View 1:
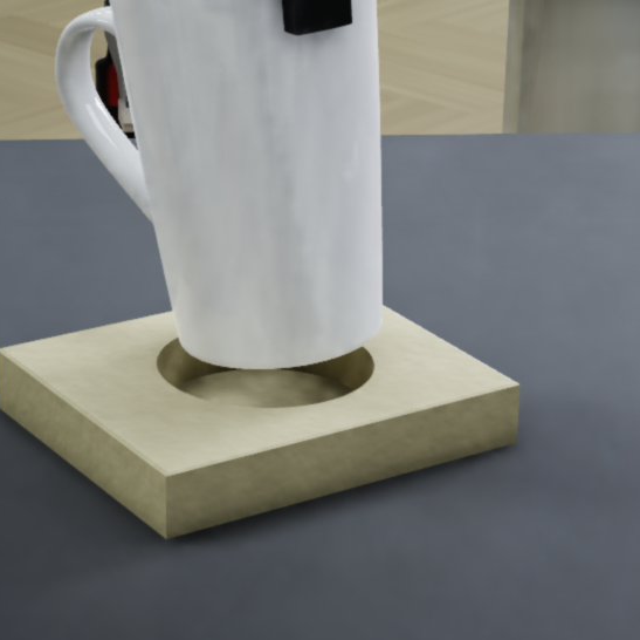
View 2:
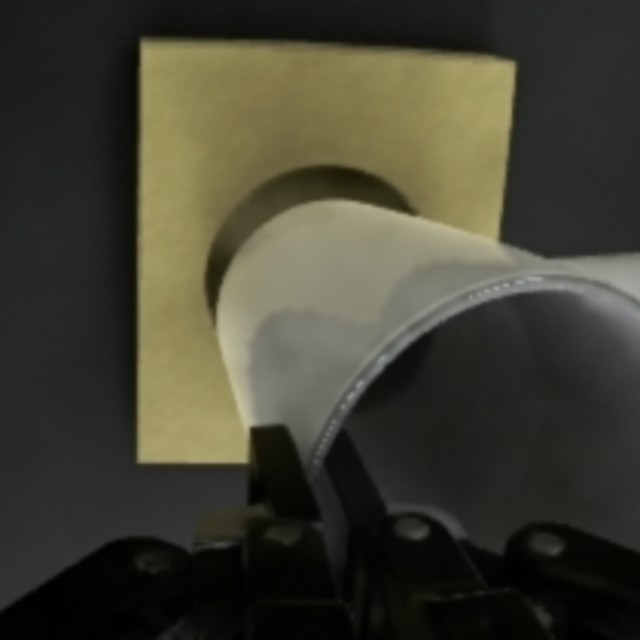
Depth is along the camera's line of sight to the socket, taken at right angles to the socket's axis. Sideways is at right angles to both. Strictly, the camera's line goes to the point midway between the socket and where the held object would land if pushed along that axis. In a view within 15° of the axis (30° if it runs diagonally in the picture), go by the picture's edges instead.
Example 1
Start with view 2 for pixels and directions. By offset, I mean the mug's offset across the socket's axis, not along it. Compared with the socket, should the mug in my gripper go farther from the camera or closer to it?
It should go closer to the camera.
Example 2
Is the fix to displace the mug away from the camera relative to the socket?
No
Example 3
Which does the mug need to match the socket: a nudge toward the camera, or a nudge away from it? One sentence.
It needs a nudge toward the camera.
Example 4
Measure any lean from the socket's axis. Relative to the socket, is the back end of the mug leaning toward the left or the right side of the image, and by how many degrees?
Toward the right side, 7 degrees
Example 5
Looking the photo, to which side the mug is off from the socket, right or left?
Left
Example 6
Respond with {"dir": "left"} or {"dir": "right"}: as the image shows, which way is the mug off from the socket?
{"dir": "left"}
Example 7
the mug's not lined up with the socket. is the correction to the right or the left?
to the right
